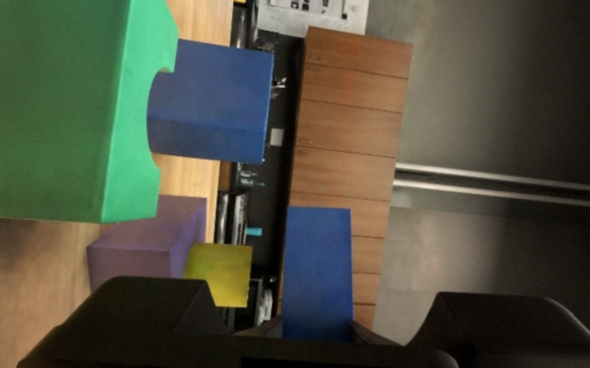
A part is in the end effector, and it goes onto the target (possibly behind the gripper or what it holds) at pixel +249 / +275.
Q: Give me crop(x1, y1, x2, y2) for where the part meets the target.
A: crop(190, 158, 400, 368)
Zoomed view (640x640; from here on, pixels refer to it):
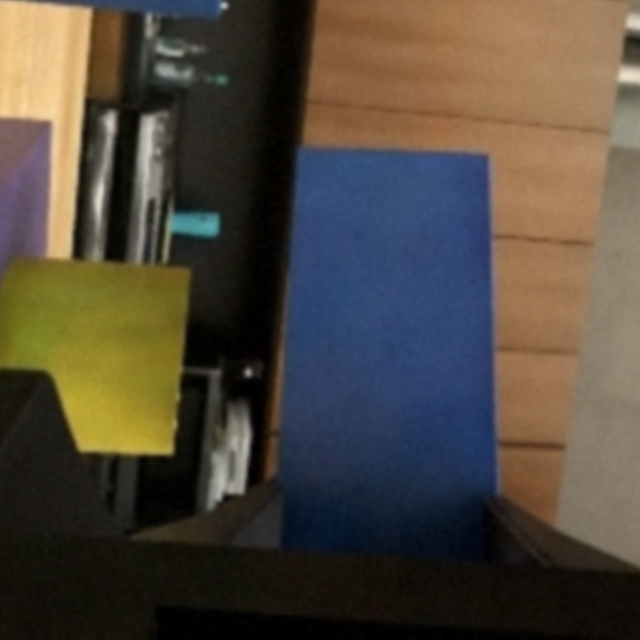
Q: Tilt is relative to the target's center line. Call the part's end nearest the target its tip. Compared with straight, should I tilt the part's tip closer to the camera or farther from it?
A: Closer to the camera.
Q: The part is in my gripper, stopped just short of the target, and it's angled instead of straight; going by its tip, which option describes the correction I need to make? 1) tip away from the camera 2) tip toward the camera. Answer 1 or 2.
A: 2
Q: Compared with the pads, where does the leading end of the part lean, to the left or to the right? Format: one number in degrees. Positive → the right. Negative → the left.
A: -90
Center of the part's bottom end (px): (301, 363)
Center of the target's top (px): (182, 358)
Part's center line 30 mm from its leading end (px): (442, 370)
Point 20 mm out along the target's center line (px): (274, 363)
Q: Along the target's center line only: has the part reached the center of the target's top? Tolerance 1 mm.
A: No
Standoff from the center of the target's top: 25.3 mm
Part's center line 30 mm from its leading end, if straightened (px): (437, 370)
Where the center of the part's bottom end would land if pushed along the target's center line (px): (182, 356)
